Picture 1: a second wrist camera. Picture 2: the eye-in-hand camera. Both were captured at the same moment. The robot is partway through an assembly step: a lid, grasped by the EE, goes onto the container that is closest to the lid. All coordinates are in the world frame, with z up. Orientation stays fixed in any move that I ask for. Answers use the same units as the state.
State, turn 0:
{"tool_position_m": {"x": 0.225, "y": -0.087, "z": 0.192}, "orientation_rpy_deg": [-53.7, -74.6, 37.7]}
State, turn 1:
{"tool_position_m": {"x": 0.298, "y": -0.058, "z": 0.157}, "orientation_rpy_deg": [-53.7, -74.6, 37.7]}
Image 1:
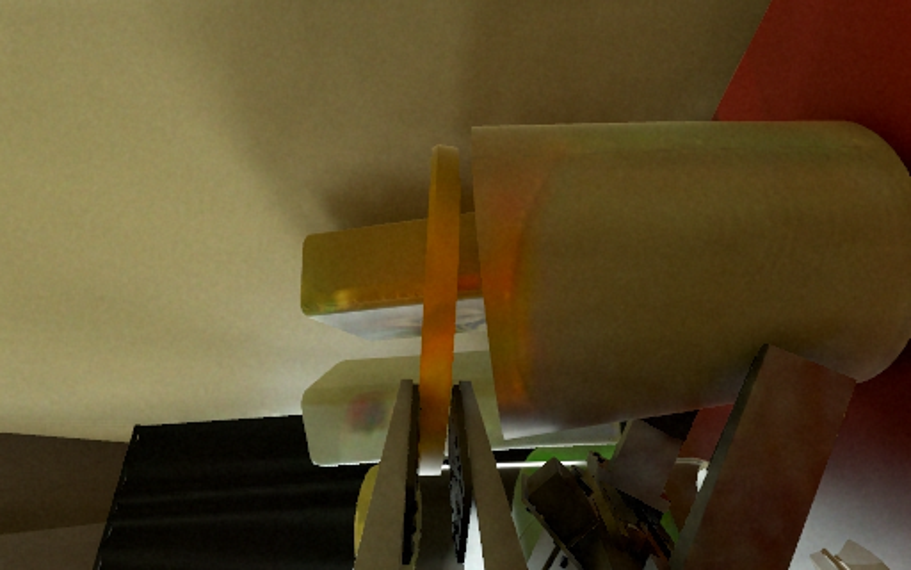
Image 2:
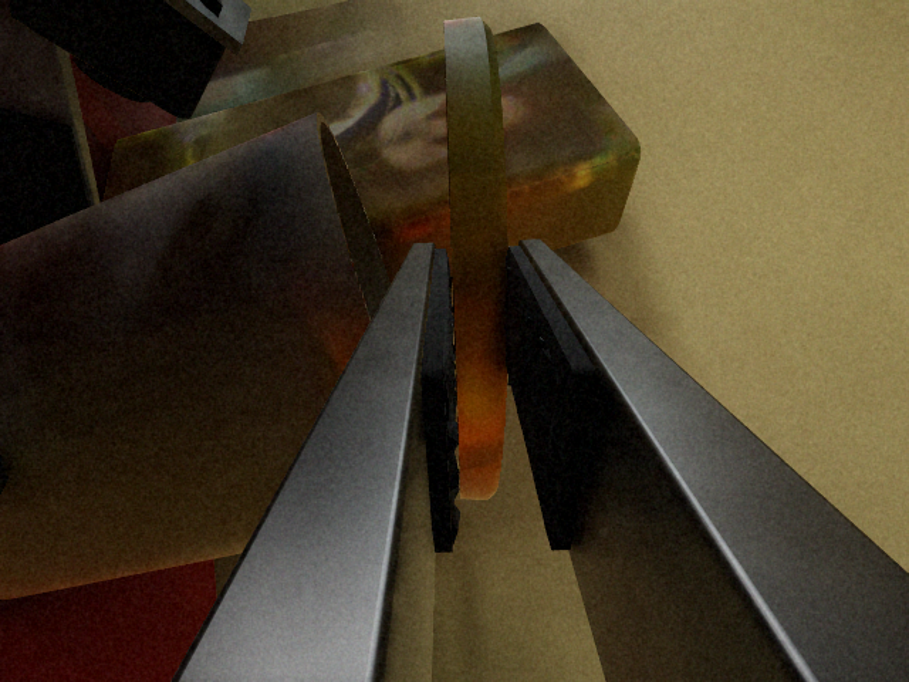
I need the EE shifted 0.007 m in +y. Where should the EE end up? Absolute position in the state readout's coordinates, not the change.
{"x": 0.298, "y": -0.051, "z": 0.157}
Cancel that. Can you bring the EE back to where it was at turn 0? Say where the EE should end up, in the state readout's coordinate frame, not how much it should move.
{"x": 0.225, "y": -0.087, "z": 0.192}
